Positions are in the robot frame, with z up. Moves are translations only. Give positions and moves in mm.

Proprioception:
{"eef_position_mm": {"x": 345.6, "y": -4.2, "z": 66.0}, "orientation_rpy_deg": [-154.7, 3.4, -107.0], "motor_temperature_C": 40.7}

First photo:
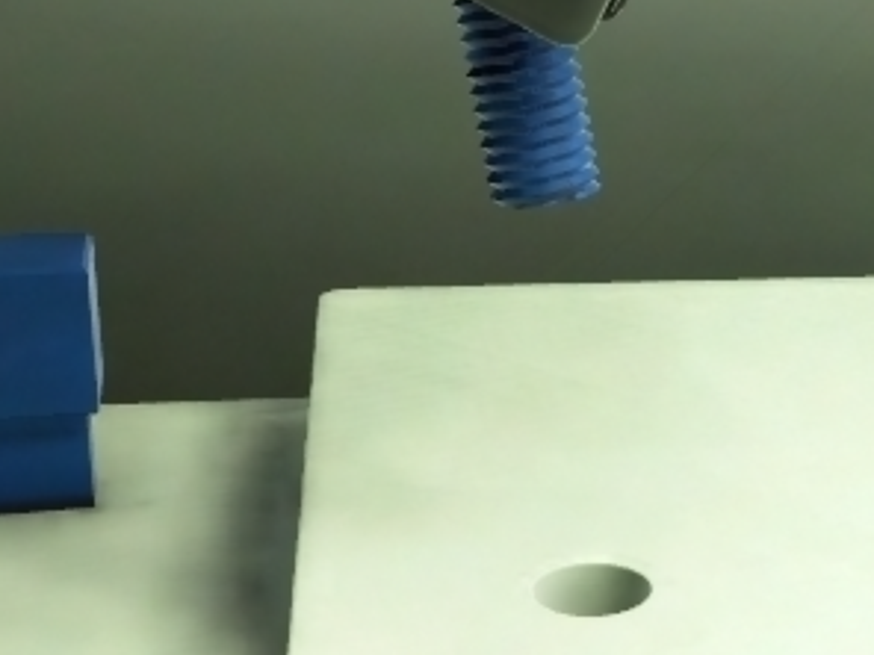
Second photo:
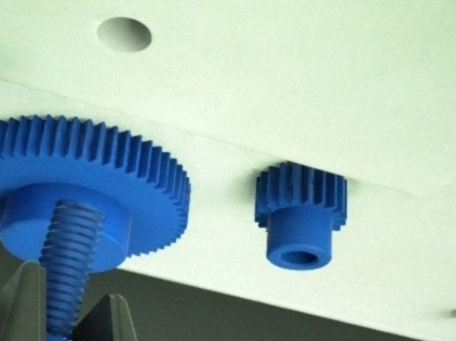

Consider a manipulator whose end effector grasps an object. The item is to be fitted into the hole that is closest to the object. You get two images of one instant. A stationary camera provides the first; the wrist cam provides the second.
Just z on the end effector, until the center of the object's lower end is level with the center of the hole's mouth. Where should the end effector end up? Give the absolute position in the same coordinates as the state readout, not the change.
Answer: {"x": 345.6, "y": -4.2, "z": 34.8}

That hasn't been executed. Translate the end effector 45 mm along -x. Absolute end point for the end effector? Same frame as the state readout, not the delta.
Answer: {"x": 300.6, "y": -4.2, "z": 66.0}
